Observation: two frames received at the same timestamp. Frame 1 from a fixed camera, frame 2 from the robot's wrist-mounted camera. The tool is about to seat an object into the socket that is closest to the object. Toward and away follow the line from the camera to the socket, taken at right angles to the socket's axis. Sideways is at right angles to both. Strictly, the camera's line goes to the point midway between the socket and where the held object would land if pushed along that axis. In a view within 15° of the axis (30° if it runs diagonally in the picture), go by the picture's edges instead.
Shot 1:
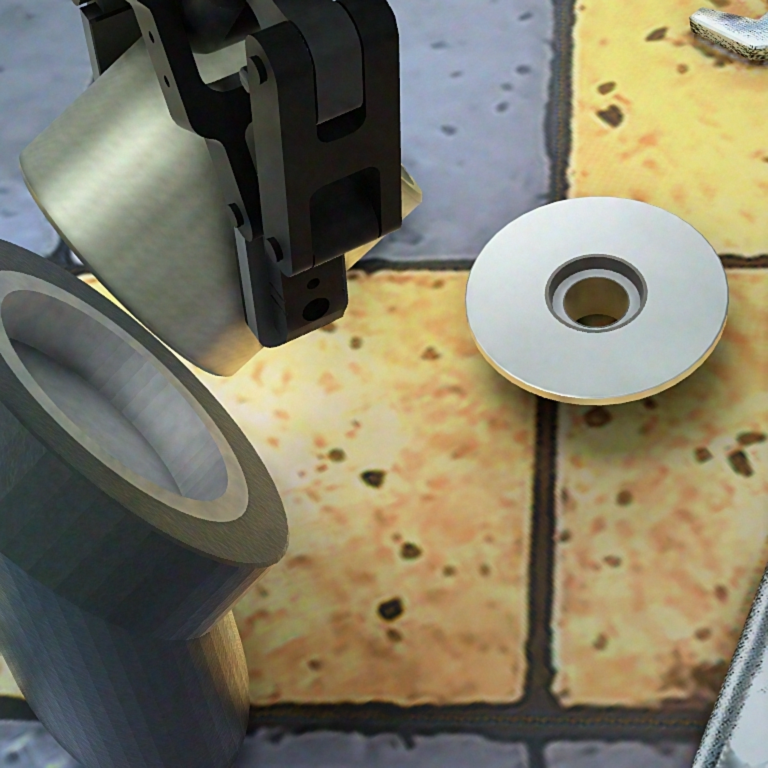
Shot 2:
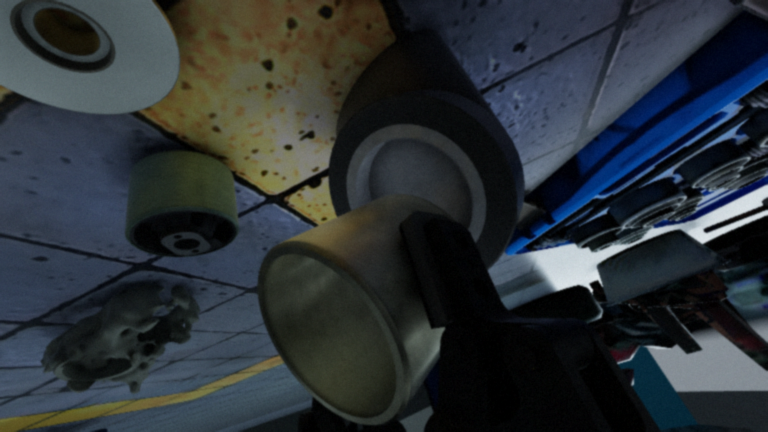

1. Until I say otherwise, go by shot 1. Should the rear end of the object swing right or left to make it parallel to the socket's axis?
left
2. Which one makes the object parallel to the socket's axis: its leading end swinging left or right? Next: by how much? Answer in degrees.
4° right
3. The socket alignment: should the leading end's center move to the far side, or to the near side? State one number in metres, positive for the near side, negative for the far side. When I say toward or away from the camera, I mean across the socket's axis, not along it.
-0.0140
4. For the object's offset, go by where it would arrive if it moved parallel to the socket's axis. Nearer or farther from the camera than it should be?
nearer
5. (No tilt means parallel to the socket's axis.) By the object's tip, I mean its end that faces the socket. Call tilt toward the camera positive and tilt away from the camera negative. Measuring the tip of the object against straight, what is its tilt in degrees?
+6°
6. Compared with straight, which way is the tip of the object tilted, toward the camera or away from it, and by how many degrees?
Toward the camera, 6°
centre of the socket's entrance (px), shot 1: [117, 393]
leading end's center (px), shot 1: [125, 266]
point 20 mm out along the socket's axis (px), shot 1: [172, 334]
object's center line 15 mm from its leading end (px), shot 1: [173, 222]
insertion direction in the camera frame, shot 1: [-0.68, 0.70, 0.24]
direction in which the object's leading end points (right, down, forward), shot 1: [-0.73, 0.67, 0.13]
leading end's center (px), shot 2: [410, 262]
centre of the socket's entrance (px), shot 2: [408, 201]
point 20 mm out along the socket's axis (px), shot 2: [391, 215]
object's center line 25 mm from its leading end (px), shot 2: [380, 287]
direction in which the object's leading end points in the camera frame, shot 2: [0.57, -0.31, 0.76]
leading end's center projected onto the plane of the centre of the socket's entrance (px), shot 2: [432, 236]
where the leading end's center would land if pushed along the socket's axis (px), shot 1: [45, 355]
